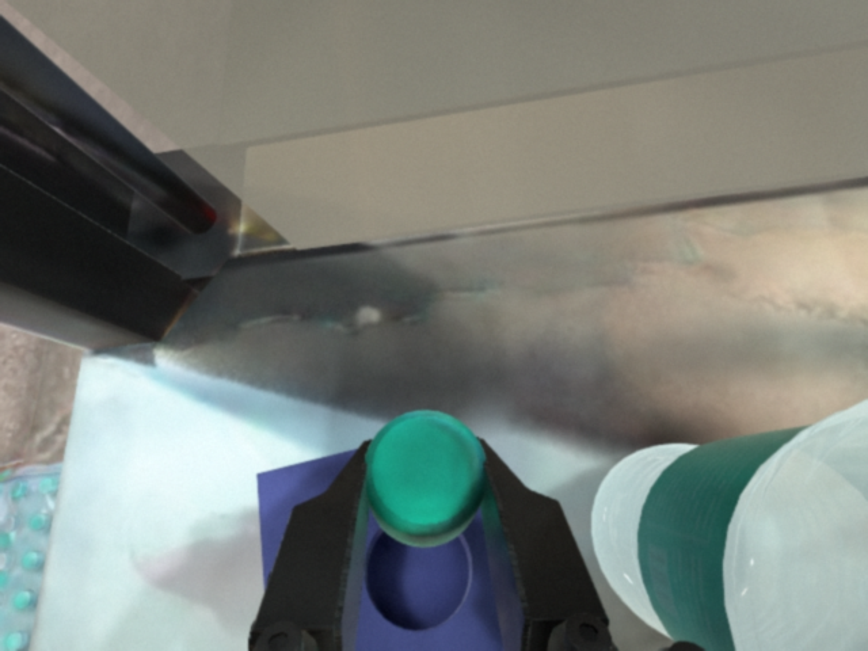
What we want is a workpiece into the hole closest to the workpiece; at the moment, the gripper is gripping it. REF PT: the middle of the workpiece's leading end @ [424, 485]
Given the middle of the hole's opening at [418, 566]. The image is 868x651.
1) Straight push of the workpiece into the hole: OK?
No. Shift the workpiece 1.3 mm to the left and 17.7 mm toward the bottom of the picture. Then slide it straight in.
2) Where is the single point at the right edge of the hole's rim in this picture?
[472, 566]
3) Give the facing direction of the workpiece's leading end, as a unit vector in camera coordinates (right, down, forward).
[-0.04, 0.54, 0.84]
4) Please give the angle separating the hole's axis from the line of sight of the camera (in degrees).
5
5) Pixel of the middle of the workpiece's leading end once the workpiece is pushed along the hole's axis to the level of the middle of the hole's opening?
[423, 502]
